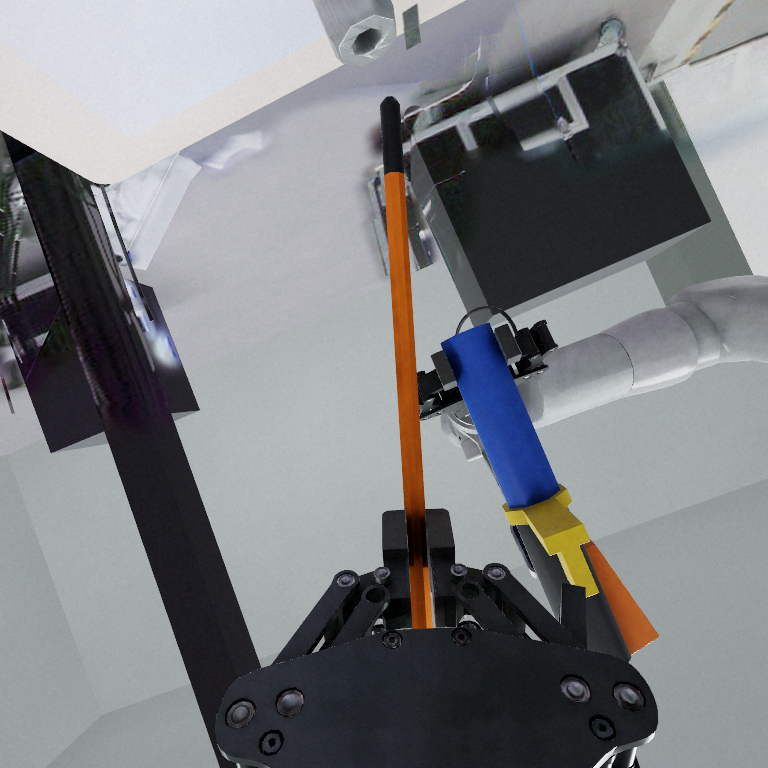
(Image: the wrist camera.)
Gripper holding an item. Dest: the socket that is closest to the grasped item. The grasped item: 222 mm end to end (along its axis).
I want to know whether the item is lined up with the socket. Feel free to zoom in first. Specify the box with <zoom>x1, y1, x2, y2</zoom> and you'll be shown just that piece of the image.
<zoom>310, 20, 500, 210</zoom>
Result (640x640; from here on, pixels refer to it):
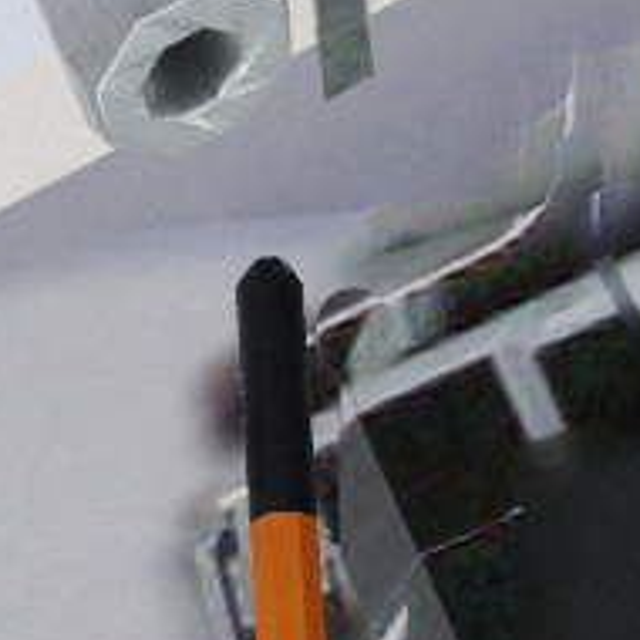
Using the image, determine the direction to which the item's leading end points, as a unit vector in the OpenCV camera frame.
[-0.06, -1.00, 0.04]
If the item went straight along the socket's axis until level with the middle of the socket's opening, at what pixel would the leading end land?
[187, 79]
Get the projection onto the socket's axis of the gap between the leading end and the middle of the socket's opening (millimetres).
22.0 mm
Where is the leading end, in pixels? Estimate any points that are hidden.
[267, 267]
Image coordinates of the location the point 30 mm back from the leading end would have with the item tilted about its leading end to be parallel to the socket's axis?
[378, 527]
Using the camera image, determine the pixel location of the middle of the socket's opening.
[195, 75]
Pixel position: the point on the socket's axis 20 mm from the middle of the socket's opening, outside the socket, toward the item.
[268, 246]
